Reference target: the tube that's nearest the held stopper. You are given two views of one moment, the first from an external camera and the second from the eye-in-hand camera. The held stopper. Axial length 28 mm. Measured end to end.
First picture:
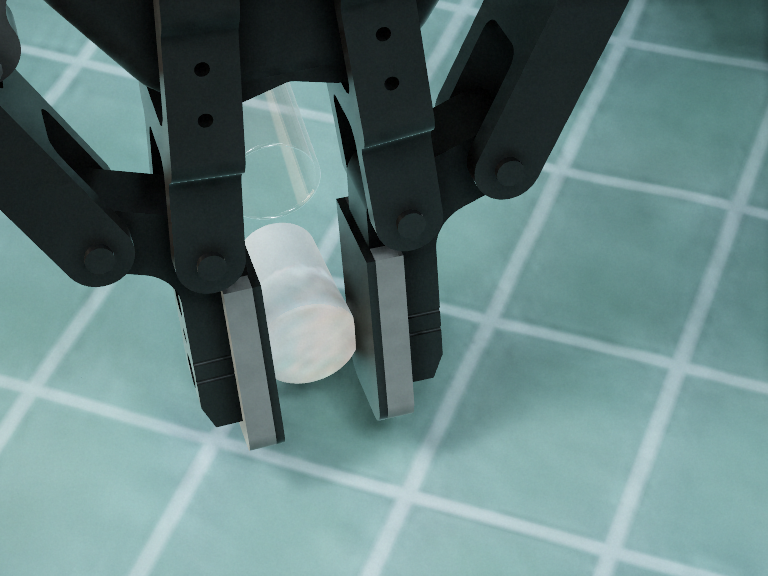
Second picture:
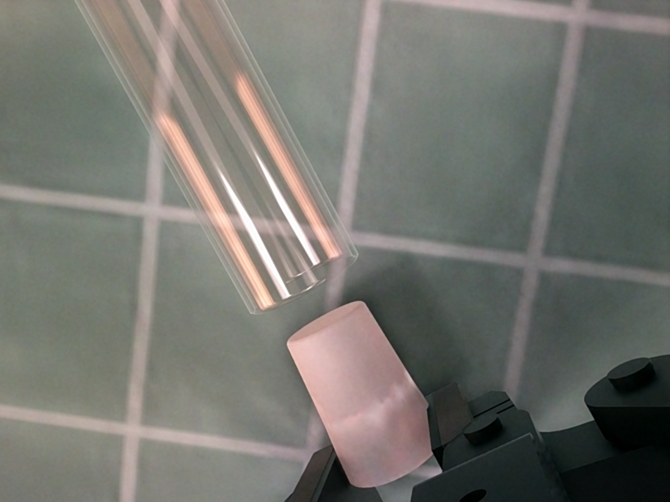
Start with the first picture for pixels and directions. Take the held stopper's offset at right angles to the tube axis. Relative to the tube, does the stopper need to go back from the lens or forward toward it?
Forward toward the lens, 9.8 mm.
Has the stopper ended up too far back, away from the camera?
Yes
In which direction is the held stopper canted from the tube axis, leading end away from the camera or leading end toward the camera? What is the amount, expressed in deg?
Away, 3.9 degrees
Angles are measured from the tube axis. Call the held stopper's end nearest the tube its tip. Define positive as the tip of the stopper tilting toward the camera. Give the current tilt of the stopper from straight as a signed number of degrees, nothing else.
-3.9
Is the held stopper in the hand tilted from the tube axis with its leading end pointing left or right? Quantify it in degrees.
Left, 1.2 degrees
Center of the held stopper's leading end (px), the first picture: (275, 252)
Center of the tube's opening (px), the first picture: (271, 182)
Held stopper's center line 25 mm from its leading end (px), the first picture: (304, 335)
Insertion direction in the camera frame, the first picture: [-0.25, -0.68, 0.69]
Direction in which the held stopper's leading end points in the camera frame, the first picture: [-0.26, -0.63, 0.73]
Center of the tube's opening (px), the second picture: (304, 283)
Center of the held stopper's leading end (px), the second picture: (324, 320)
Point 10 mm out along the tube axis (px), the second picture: (333, 336)
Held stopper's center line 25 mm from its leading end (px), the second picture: (389, 440)
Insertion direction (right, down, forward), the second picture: [-0.47, -0.87, -0.12]
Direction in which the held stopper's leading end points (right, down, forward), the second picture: [-0.47, -0.88, -0.05]
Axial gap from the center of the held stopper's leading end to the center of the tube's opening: 0.0091 m
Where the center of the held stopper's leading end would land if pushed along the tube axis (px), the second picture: (300, 276)
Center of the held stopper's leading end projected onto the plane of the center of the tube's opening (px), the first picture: (265, 222)
